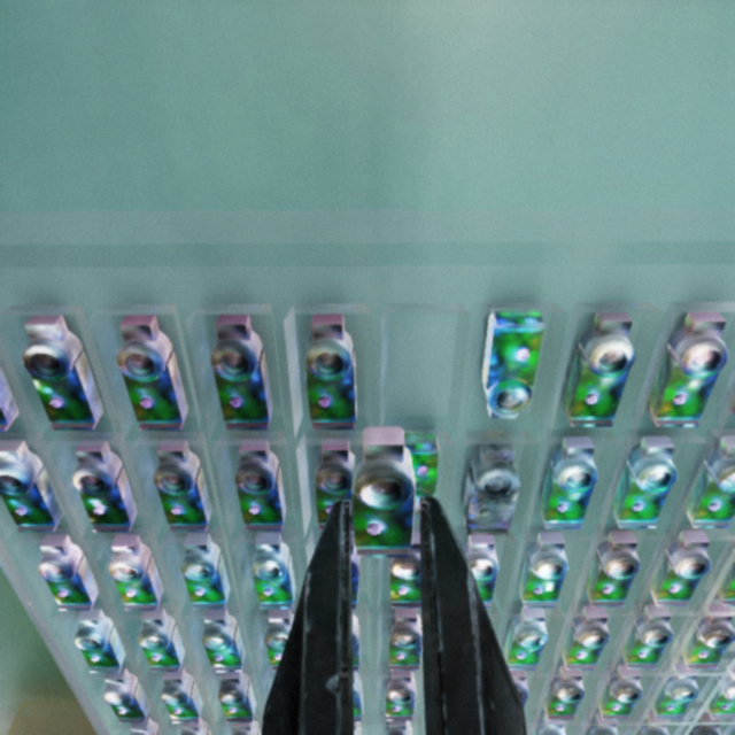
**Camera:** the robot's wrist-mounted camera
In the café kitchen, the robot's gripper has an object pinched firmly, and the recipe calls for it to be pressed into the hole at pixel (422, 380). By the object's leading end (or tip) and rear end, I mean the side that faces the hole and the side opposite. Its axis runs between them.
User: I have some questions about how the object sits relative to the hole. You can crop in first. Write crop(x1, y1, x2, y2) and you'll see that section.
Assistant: crop(250, 150, 600, 500)
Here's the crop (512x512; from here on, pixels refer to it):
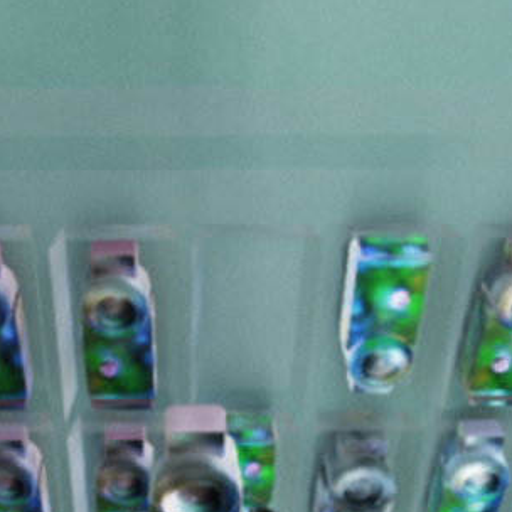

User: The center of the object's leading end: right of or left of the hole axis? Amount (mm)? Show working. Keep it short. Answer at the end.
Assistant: Leading end at (194, 483), hole at (251, 337)
Gap along the axis ≈ 35.2 mm
Pushed straight in, it lands at (189, 338)
Its miss has a component of 62.3 px left
Scale that way ≈ 5.62 px/mm
Offset = 62.3 / 5.62 = 11.1 mm
=> Left, 11.1 mm
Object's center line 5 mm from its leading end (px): (195, 510)
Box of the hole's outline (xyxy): [190, 238, 323, 422]
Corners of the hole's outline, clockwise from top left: (192, 239), (323, 238), (302, 422), (190, 422)
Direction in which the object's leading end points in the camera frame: [-0.01, -0.62, 0.79]
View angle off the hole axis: 38°
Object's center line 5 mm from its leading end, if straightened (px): (195, 509)
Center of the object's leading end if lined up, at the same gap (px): (270, 482)
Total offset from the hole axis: 11.1 mm
